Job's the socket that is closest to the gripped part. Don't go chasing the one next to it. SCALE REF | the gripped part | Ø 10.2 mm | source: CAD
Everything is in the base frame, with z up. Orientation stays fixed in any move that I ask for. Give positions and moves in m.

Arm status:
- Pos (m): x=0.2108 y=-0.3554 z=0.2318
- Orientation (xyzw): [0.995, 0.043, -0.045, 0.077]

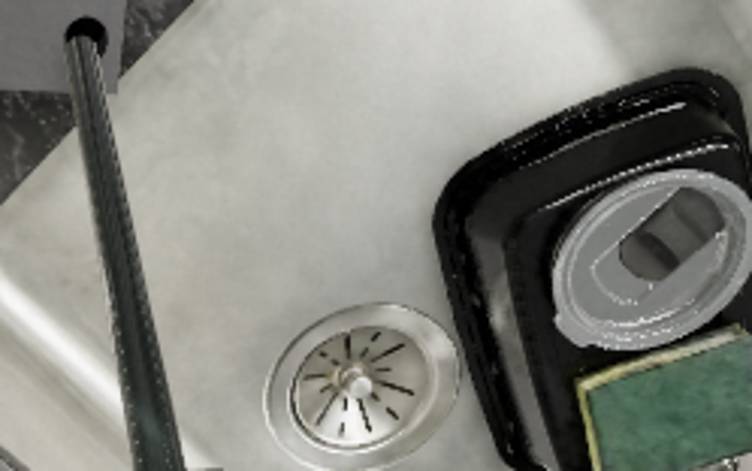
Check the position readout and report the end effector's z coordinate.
0.2318 m

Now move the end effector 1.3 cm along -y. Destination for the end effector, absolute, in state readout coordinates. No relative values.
x=0.2108 y=-0.3684 z=0.2318
